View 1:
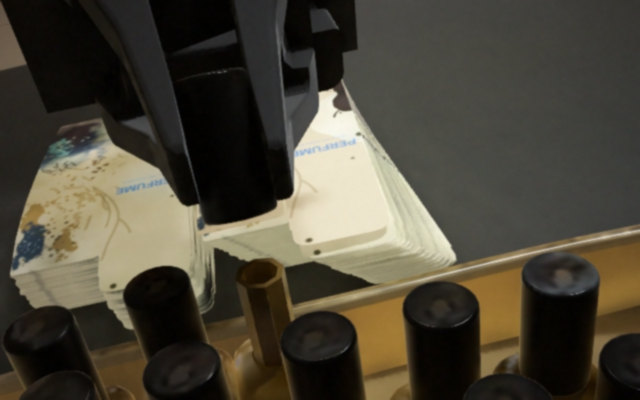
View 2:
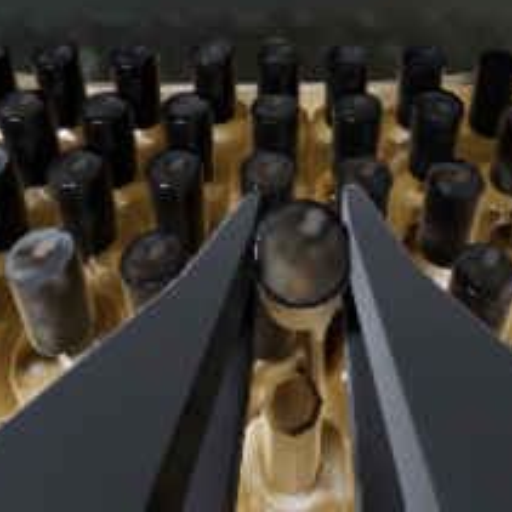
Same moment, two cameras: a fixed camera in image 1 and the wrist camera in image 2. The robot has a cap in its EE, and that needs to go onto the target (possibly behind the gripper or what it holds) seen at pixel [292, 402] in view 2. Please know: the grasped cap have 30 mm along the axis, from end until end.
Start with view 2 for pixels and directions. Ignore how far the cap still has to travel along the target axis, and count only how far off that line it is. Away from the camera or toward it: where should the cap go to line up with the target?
Toward it
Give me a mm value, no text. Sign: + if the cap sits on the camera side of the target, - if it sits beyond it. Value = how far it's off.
-9.9
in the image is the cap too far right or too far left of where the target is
too far right
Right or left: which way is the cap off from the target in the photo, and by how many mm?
Right, 1.4 mm
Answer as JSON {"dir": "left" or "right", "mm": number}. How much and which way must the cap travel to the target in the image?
{"dir": "left", "mm": 1.4}
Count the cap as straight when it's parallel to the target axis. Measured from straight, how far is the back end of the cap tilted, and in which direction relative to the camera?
25°, toward the camera
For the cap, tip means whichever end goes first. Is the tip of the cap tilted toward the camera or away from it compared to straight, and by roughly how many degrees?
Away from the camera, 25°
